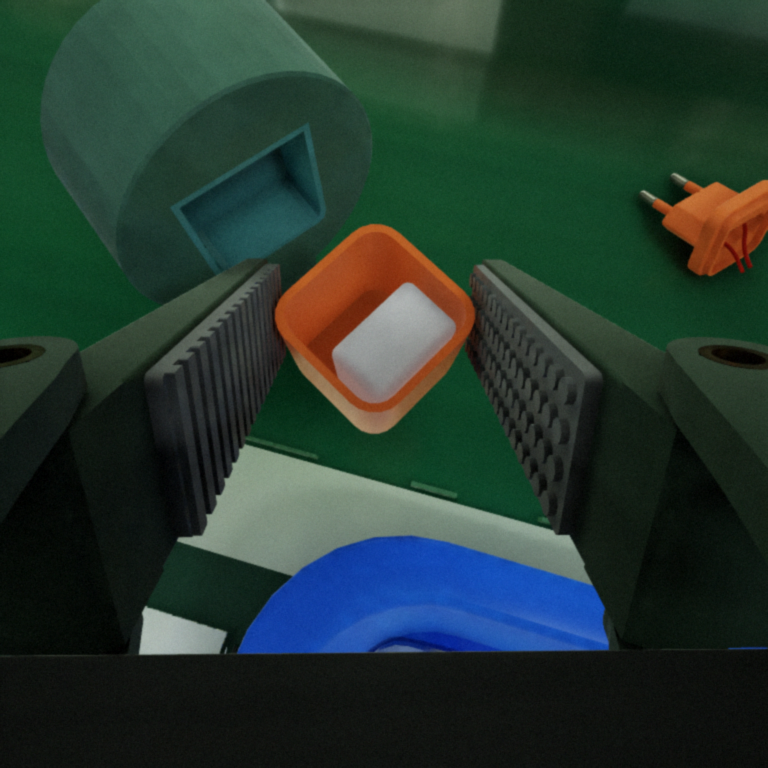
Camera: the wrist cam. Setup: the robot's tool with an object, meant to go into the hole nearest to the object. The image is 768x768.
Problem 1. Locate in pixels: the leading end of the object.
(326, 292)

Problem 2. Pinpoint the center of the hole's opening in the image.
(260, 212)

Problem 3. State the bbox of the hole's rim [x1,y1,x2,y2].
[179, 131, 322, 279]

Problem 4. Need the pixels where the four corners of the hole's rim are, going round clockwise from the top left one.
(179, 208), (303, 131), (322, 216), (225, 279)

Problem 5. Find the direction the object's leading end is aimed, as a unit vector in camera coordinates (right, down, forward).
[-0.71, -0.69, 0.15]

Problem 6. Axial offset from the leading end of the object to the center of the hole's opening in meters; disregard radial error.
0.0305 m

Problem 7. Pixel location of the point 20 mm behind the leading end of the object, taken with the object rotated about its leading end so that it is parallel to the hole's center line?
(377, 355)

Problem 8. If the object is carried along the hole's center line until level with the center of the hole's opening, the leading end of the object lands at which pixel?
(256, 205)

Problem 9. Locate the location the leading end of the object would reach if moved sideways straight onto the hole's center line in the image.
(329, 298)

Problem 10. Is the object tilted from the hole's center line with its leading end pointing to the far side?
No

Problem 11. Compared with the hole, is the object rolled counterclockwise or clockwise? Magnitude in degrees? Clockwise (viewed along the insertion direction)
0.4 degrees counterclockwise

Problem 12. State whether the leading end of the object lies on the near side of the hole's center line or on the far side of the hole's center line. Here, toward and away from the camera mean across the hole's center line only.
Near side

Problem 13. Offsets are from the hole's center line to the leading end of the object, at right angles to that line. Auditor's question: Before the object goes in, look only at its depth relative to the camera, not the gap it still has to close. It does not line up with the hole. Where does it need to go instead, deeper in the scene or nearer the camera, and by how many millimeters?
Deeper in the scene, 3.3 mm

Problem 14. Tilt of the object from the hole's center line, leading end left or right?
Left

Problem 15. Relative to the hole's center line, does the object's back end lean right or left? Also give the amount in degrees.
7.1 degrees right
